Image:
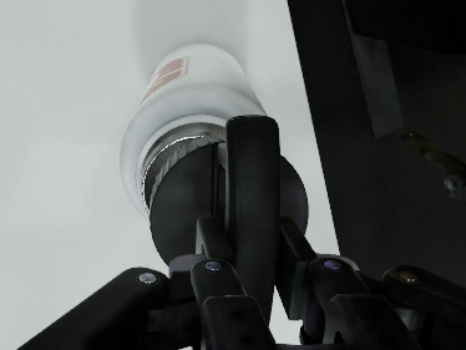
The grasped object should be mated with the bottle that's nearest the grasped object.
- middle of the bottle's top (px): (199, 191)
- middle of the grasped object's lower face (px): (222, 204)
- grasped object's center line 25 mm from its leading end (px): (230, 222)
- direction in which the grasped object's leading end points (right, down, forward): [-0.04, -0.35, 0.93]
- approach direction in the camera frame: [0.06, -0.46, 0.88]
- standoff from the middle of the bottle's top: 9 mm
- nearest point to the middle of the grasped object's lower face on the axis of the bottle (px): (199, 199)
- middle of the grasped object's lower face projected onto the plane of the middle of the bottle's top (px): (221, 196)
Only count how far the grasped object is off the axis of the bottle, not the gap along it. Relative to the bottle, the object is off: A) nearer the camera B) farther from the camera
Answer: B
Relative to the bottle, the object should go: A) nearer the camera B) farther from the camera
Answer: A
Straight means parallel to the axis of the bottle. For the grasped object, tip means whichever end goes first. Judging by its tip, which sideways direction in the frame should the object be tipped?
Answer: Right
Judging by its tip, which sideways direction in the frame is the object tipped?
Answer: Left
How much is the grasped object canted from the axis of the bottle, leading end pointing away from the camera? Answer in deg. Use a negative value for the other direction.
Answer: 6
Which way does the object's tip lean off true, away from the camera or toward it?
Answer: Away
